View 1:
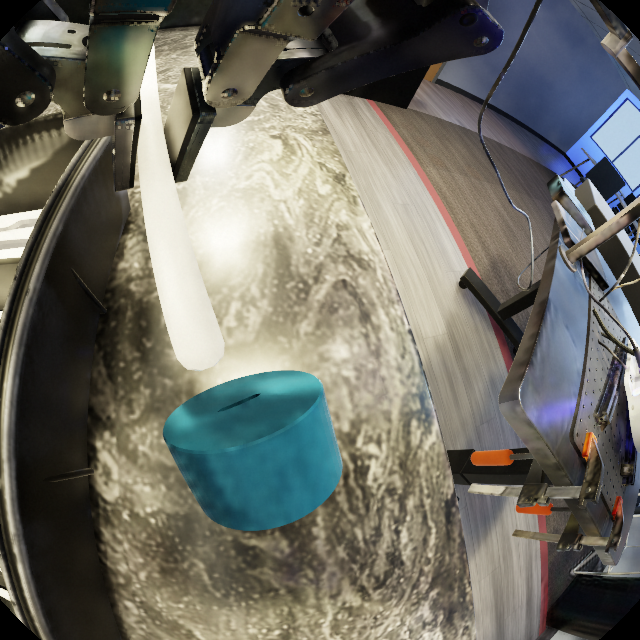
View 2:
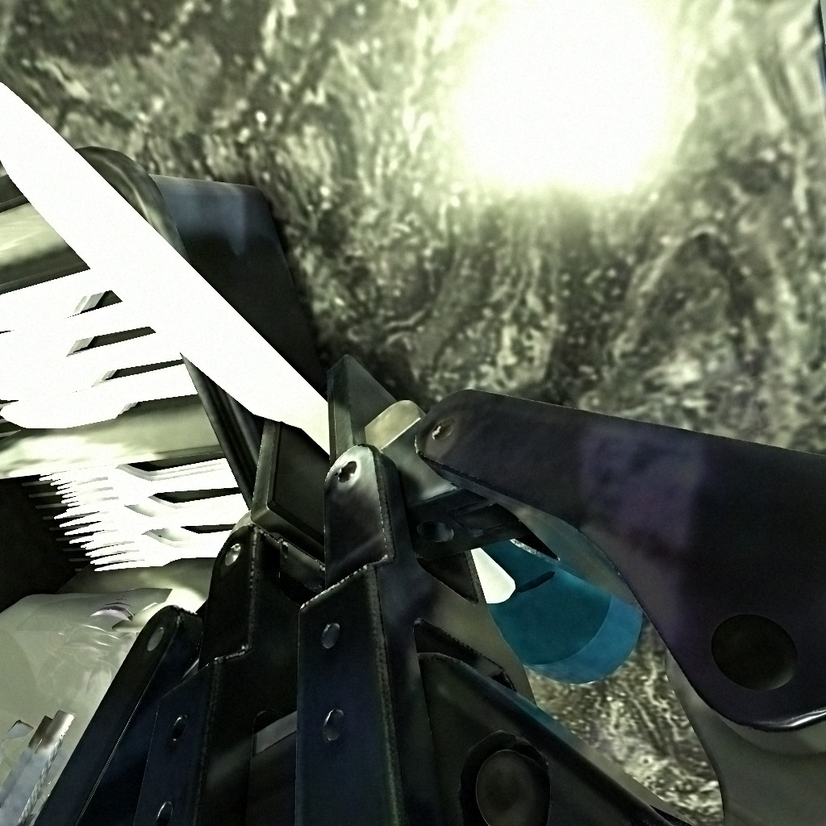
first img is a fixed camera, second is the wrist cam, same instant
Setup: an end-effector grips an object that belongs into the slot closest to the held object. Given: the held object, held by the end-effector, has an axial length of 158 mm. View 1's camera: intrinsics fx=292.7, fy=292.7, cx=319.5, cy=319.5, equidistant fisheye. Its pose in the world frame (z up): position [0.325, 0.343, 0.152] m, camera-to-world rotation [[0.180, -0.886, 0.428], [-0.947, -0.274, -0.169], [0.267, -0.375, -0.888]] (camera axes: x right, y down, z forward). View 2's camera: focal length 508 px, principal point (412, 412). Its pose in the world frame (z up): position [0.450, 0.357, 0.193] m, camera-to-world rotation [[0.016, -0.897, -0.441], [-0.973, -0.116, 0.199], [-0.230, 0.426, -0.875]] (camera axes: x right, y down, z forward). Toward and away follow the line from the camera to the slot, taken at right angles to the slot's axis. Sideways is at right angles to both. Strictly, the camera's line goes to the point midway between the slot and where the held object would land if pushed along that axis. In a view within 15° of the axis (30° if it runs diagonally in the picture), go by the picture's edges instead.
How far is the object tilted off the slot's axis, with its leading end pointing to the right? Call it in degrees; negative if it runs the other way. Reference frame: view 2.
4
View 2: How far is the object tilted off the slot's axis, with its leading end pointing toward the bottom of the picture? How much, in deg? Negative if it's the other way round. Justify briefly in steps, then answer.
Leading end at (504, 598)
50 mm back along its center line: (392, 496)
If it were straight, that would be at (400, 534)
The difference has a component of 44.8 px toward the top of the picture
At about 3.77 px/mm, that's 44.8 / 3.77 = 11.9 mm
Its tail end leans asin(11.9 / 50) = 14° that way, so its leading end points toward the bottom of the picture
=> 14
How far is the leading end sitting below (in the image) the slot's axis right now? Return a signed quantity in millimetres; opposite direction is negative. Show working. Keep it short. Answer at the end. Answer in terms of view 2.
Leading end at (504, 598), slot at (536, 582)
Gap along the axis ≈ 14.1 mm
Pushed straight in, it lands at (526, 612)
Its miss has a component of 26.7 px toward the bottom of the picture
Scale that way ≈ 3.27 px/mm
Offset = 26.7 / 3.27 = 8.2 mm
=> 8.2
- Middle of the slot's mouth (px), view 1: (239, 402)
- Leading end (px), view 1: (208, 368)
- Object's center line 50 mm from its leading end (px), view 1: (155, 194)
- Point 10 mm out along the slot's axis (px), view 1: (228, 370)
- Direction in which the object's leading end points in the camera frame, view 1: [0.37, 0.93, -0.02]
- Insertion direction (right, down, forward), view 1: [0.23, 0.96, 0.18]
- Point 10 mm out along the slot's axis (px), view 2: (521, 572)
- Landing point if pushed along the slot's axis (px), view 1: (226, 419)
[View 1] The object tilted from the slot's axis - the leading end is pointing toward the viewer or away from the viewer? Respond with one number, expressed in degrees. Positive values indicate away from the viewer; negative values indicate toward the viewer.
-14
